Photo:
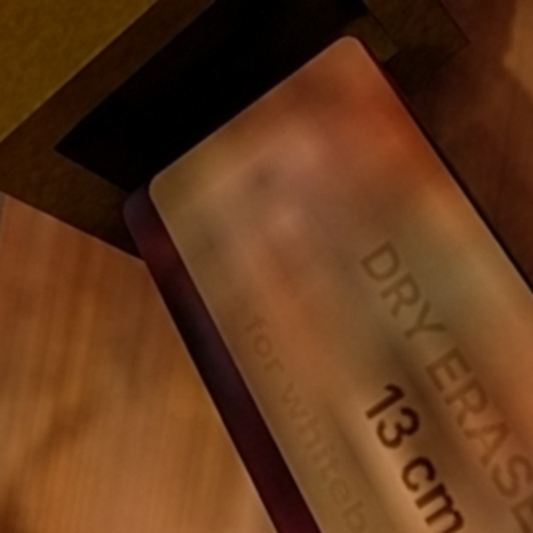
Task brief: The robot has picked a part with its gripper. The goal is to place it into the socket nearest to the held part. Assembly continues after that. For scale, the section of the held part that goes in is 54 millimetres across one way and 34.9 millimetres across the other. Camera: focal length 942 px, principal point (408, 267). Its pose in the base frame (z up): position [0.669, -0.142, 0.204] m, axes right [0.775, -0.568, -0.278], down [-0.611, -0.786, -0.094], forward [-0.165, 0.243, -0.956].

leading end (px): (273, 150)
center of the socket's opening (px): (237, 94)
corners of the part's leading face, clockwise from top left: (116, 199), (348, 26), (410, 108), (213, 251)
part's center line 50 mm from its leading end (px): (398, 361)
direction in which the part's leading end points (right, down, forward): [-0.49, -0.78, 0.39]
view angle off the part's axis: 57°
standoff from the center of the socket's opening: 4.4 mm
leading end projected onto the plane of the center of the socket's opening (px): (265, 136)
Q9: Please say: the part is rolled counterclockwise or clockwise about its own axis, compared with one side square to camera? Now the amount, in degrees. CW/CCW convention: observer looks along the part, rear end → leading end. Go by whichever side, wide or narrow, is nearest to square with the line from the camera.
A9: counterclockwise, 11°
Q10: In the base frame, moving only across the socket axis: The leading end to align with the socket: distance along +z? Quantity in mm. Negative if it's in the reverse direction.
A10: 12.6
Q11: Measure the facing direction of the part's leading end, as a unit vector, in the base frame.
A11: [0.03, 0.99, -0.17]
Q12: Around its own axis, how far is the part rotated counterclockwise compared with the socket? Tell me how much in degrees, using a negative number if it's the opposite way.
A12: -4
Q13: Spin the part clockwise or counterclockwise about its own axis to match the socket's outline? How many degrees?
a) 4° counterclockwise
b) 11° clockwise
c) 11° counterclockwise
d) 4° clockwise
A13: a
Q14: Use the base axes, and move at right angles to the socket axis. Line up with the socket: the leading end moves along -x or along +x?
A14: +x
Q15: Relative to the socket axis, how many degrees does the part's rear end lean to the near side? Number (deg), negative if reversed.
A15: -8
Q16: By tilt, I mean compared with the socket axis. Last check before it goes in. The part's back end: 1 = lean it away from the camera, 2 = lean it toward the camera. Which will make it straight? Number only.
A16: 2
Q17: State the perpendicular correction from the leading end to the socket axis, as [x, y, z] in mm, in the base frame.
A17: [3.0, 3.8, 12.6]
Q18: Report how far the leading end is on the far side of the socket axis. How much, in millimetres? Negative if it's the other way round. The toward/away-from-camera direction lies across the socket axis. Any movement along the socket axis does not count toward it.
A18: 13.5
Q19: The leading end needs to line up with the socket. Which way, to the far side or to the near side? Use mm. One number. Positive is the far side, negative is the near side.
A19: -13.5
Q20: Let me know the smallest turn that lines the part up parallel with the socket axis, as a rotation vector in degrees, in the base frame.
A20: [-7, 1, 2]
